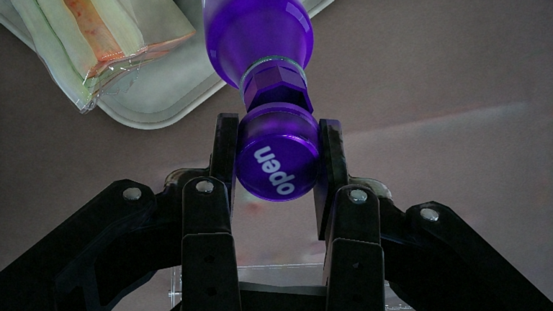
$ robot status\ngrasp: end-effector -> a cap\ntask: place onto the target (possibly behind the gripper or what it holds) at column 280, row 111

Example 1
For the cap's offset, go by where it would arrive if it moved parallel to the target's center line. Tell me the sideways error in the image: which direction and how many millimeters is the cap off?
Left, 3.3 mm

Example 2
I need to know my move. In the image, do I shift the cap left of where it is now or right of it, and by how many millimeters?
Right of it, 3.3 mm

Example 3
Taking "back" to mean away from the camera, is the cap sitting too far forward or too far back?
too far back

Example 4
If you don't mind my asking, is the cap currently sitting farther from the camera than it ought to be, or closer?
farther

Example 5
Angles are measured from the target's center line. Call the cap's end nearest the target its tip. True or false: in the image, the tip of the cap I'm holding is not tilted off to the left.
True

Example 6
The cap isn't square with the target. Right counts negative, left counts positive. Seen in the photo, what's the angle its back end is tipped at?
8°

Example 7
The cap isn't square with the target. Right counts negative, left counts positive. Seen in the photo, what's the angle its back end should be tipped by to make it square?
-8°
